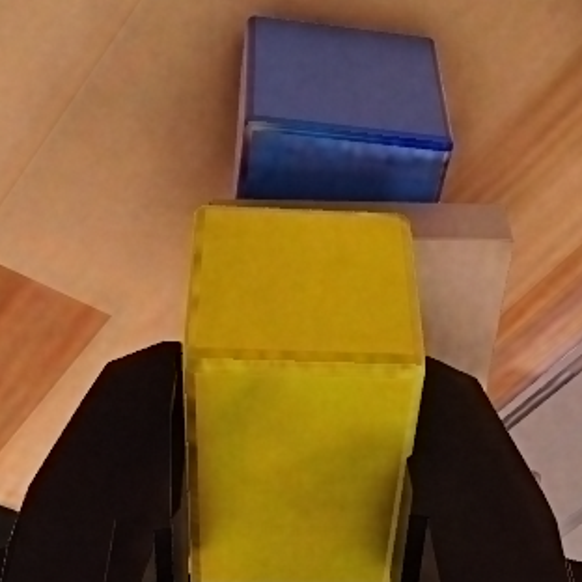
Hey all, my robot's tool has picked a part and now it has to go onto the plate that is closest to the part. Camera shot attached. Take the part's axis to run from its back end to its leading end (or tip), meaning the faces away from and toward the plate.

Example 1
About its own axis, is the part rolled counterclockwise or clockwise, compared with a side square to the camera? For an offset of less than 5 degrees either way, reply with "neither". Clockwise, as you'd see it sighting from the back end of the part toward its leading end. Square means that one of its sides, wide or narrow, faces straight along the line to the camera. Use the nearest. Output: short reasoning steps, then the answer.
Across its leading end, its midline runs from (199, 365) to (389, 370)
Square to the camera, that would run from (199, 367) to (390, 367)
So it's rolled about 2° clockwise
So: neither
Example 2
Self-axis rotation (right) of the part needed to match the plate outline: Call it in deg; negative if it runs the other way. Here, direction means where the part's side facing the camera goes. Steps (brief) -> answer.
Across its leading end, its midline runs from (199, 365) to (389, 370)
Matched to the plate, that would run from (199, 366) to (390, 369)
So it's rolled about 1° right
So: -1
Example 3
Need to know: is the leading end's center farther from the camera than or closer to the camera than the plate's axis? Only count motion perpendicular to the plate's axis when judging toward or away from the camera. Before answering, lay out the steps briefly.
Leading end at (295, 367), plate at (354, 353)
Gap along the axis ≈ 4.7 mm
Pushed straight on, it lands at (295, 345)
Its miss has a component of 10.0 px closer to the camera
Scale that way ≈ 4.64 px/mm
Offset = 10.0 / 4.64 = 2.2 mm
So: closer
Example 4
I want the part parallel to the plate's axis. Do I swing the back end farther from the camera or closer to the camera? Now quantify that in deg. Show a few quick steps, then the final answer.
If it were straight, the part would be seen about 46° from end-on
It's seen about 45° from end-on
Its back end leans 46 - 45 = 1° closer to the camera, so its leading end points farther from the camera
So: 1 degree farther
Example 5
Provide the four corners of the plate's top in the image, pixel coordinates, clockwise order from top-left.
(204, 234), (518, 240), (476, 449), (213, 449)
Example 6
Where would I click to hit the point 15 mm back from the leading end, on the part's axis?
(295, 444)
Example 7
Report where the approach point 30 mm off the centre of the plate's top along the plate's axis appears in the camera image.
(363, 512)
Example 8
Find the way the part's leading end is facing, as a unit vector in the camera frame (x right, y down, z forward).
[-0.05, -0.70, 0.71]
